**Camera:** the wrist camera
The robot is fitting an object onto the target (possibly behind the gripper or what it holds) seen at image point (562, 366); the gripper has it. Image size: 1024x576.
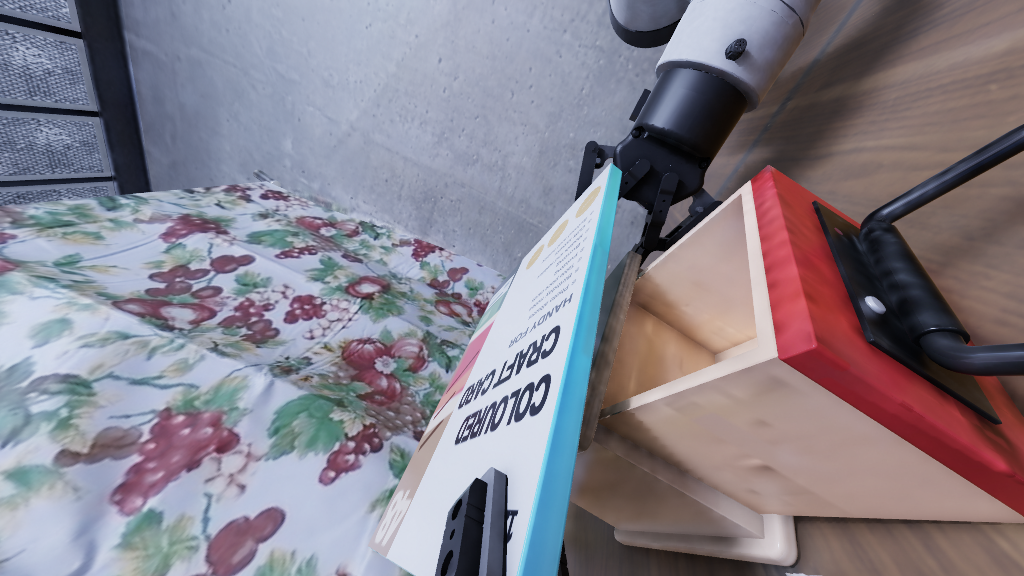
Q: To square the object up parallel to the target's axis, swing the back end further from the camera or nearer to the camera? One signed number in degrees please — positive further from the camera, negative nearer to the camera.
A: 15

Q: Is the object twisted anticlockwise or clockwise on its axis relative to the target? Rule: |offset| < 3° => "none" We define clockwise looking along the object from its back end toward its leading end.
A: anticlockwise

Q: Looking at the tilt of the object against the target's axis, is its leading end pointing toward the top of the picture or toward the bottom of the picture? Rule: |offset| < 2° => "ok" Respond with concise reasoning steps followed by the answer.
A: Leading end at (511, 349)
10 mm back along its center line: (500, 343)
If it were straight, that would be at (500, 343)
The difference has a component of 0.6 px toward the top of the picture
At about 1.28 px/mm, that's 0.6 / 1.28 = 0.5 mm
Its back end leans asin(0.5 / 10) = 3° that way, so its leading end points toward the bottom of the picture
Final answer: down

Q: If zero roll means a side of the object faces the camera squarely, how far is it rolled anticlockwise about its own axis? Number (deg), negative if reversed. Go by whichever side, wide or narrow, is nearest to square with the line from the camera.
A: 33
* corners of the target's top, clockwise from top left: (631, 246), (570, 438), (501, 473), (559, 337)
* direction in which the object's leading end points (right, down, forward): [0.82, 0.55, 0.18]
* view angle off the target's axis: 80°
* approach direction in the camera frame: [0.88, 0.47, -0.08]
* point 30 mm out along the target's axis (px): (529, 347)
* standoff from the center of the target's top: 42.0 mm
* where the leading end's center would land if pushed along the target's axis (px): (557, 375)
